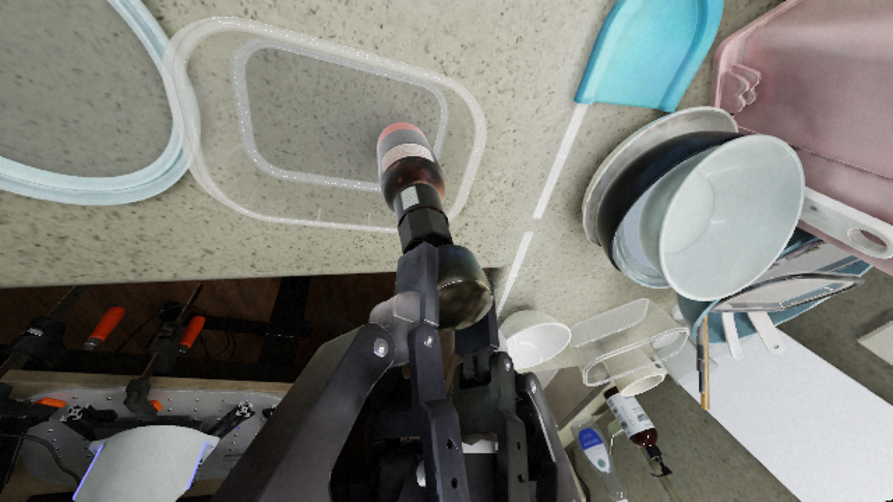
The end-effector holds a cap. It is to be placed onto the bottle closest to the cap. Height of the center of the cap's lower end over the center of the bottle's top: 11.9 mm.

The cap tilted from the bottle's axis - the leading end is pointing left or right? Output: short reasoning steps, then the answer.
Leading end at (444, 271)
20 mm back along its center line: (456, 299)
If it were straight, that would be at (454, 301)
The difference has a component of 2.7 px right
At about 2.22 px/mm, that's 2.7 / 2.22 = 1.2 mm
Its back end leans asin(1.2 / 20) = 3° that way, so its leading end points left
Answer: Left
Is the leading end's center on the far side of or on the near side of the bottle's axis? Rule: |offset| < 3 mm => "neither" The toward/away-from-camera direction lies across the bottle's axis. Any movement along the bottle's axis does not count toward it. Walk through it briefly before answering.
Leading end at (444, 271), bottle at (430, 252)
Gap along the axis ≈ 11.9 mm
Pushed straight on, it lands at (440, 255)
Its miss has a component of 5.8 px to the far side
Scale that way ≈ 1.4 px/mm
Offset = 5.8 / 1.4 = 4.1 mm
Answer: Far side
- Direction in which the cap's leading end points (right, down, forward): [-0.26, -0.59, 0.76]
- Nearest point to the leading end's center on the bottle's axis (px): (434, 268)
